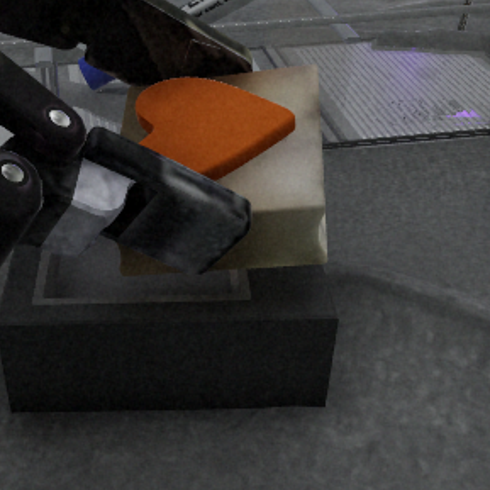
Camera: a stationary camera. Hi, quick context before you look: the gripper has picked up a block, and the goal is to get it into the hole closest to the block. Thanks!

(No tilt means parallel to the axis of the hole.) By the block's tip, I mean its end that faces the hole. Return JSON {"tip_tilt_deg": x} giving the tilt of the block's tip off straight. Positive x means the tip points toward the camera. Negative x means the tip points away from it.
{"tip_tilt_deg": -13}

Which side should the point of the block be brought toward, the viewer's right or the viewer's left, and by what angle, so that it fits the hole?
The viewer's left, 10°

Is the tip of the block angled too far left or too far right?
Too far right

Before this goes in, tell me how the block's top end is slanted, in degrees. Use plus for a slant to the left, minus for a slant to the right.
+10°

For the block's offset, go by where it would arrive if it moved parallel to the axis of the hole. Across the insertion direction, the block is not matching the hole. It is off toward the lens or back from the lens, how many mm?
Toward the lens, 10.5 mm.

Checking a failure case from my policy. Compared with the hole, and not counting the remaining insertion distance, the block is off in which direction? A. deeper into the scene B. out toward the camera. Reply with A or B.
B

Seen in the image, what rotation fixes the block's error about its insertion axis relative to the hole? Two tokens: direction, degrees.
anticlockwise 7

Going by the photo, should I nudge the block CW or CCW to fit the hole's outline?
Nudge it 7° CCW.

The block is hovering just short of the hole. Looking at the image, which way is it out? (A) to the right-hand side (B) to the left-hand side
A

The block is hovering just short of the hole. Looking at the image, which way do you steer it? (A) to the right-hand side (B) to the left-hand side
B
